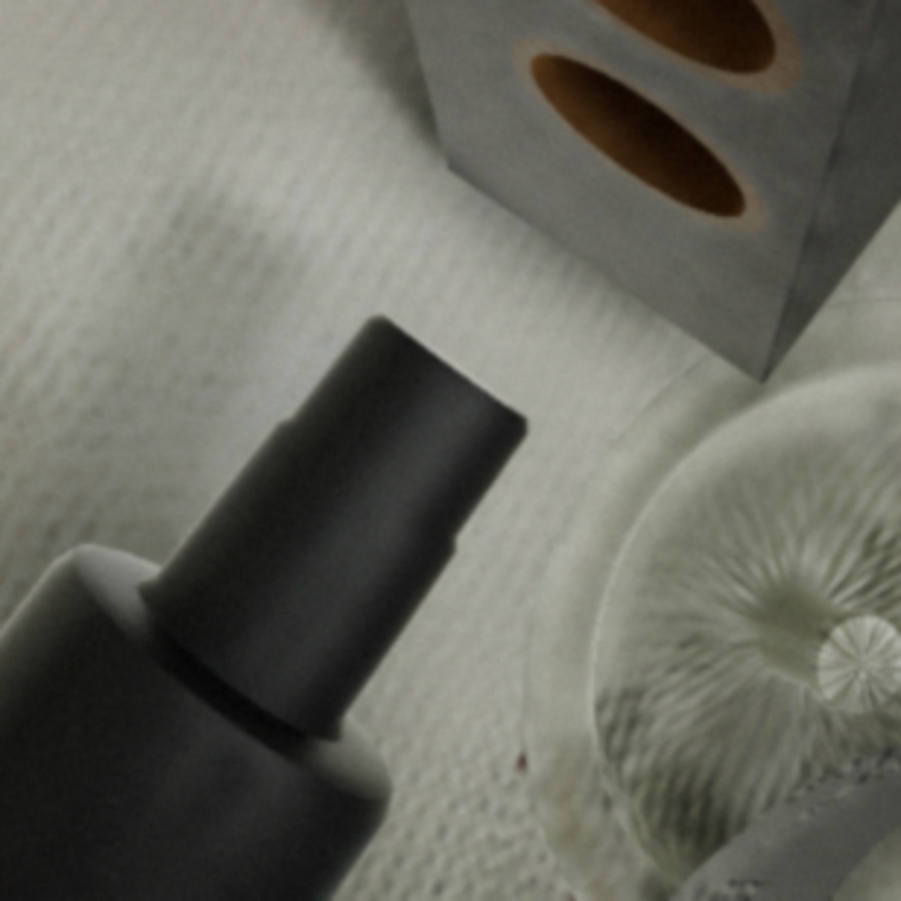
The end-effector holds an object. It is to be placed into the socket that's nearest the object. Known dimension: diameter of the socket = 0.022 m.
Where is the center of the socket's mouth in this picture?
[635, 136]
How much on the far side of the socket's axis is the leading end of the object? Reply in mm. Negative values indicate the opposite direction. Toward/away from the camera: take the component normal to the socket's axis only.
8.4
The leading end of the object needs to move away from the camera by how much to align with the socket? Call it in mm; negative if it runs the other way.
-8.4
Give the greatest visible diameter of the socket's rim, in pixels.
260 px
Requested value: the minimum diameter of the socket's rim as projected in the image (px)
70 px
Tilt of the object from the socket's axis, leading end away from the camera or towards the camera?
Towards
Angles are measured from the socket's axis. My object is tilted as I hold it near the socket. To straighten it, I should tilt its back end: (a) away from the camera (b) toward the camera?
b
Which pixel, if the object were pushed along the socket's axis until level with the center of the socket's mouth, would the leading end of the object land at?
[616, 154]
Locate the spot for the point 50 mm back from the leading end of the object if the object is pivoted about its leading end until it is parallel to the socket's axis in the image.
[100, 824]
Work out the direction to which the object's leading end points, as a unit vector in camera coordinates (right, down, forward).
[0.58, -0.81, -0.04]
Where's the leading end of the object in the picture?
[454, 364]
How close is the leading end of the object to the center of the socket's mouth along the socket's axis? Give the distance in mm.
24.1 mm
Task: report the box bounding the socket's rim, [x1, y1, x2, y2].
[531, 54, 745, 217]
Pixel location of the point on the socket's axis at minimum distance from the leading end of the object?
[465, 357]
